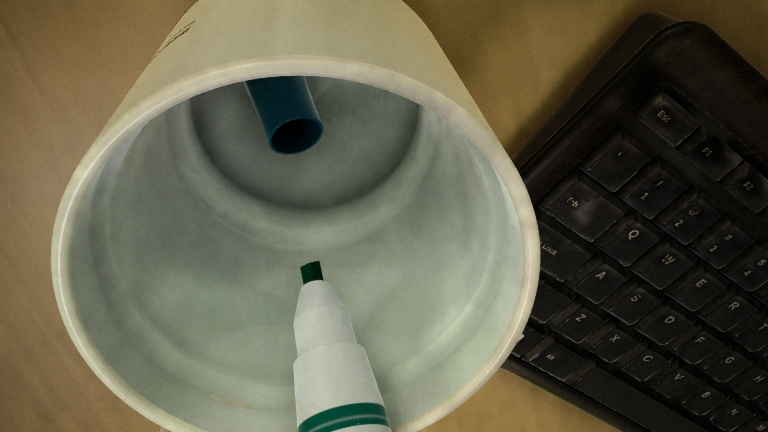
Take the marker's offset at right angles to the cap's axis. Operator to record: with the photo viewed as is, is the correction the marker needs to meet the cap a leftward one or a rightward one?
Rightward
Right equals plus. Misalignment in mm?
-7.1 mm
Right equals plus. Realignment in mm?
7.1 mm
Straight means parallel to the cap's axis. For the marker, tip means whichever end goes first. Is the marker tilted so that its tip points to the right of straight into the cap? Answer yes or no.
yes
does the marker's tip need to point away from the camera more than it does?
no
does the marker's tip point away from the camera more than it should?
yes
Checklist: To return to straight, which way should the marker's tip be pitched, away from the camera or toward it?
The tip should be pitched 4° toward the camera.
